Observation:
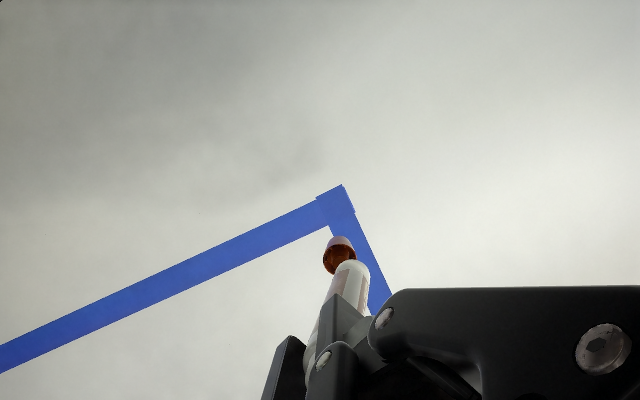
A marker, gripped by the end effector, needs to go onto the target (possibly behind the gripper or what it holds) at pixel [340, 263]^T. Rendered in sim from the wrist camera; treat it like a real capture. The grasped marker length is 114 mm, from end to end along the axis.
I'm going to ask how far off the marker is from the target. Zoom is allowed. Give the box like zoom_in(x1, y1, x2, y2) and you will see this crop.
zoom_in(300, 230, 400, 330)
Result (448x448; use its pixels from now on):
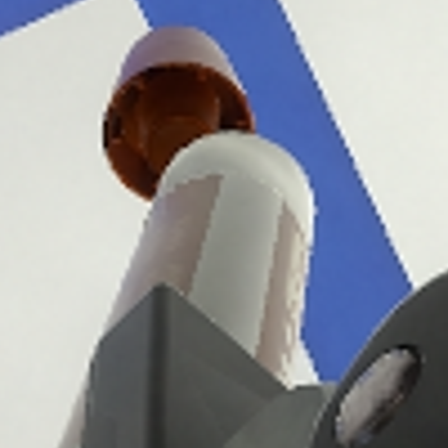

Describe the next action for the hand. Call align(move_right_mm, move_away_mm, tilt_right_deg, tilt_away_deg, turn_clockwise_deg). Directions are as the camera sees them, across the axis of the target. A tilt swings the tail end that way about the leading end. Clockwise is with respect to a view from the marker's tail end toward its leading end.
align(-5.9, -0.9, 6, 6, 0)
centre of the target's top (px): [179, 150]
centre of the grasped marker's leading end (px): [235, 207]
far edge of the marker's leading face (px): [241, 283]
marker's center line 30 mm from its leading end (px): [212, 297]
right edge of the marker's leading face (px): [314, 203]
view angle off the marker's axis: 17 degrees
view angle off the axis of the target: 21 degrees
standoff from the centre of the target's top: 17.2 mm
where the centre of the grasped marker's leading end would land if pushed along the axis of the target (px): [228, 153]
